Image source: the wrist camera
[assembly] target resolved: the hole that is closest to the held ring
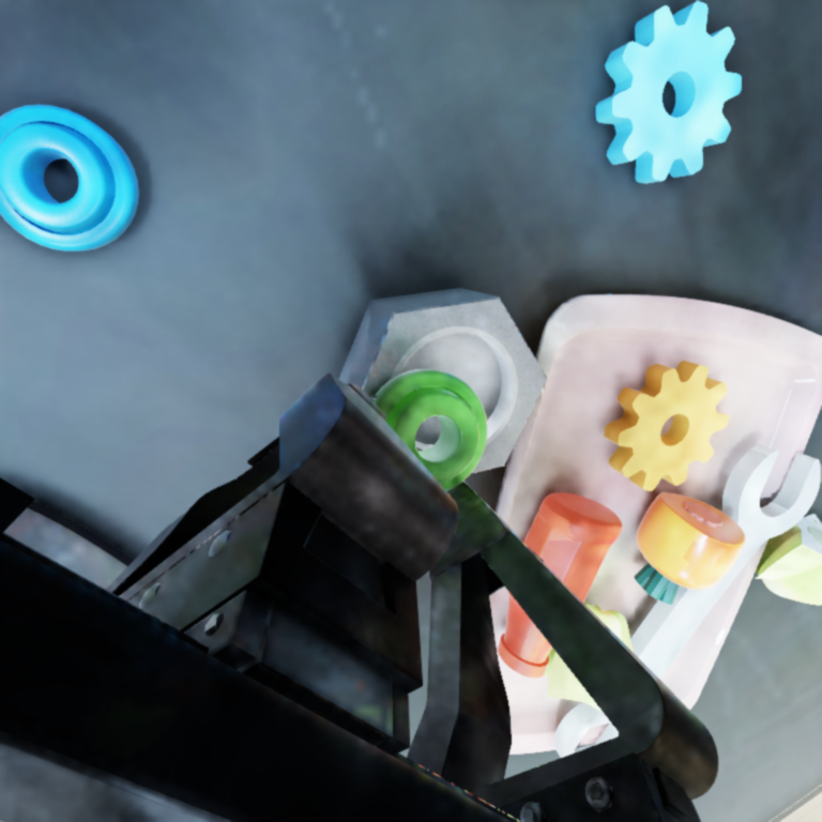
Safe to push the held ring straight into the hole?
Not yet. Swing the held ring's tail end 3 degrees left and 10 degrees down in the image, pivoting on its leading end. Move the held ring 13.2 mm right and 6.4 mm up in the image. Then push it straight in.
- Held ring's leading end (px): [421, 430]
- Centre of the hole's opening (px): [454, 396]
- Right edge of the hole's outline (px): [513, 391]
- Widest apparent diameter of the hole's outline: 129 px
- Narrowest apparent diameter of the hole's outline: 114 px
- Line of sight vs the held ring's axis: 22 degrees
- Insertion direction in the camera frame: [-0.28, -0.31, 0.91]
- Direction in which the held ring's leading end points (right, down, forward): [-0.32, -0.14, 0.94]
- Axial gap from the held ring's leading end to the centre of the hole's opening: 8.6 mm
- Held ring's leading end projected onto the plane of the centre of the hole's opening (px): [412, 420]
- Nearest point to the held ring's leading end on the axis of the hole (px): [465, 404]
